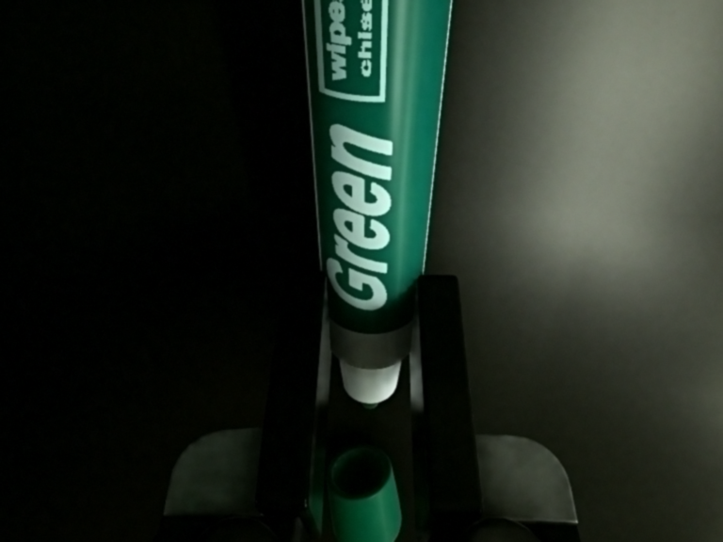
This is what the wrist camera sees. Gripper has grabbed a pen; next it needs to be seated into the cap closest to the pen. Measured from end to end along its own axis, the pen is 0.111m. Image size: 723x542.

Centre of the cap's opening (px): (358, 470)
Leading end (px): (369, 403)
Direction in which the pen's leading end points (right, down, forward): [0.00, 0.77, 0.64]
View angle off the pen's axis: 37°
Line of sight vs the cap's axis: 37°
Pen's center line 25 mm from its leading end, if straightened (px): (349, 312)
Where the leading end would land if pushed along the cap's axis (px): (385, 475)
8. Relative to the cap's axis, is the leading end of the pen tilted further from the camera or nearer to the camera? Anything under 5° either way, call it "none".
Further
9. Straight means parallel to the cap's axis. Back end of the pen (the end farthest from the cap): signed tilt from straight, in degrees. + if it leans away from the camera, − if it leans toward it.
-8°
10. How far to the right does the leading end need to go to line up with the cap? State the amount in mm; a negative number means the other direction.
-6.1
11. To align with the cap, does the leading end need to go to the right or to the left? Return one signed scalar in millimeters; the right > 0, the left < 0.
-6.1
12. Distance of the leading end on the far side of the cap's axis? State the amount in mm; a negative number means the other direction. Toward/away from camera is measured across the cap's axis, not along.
-3.2
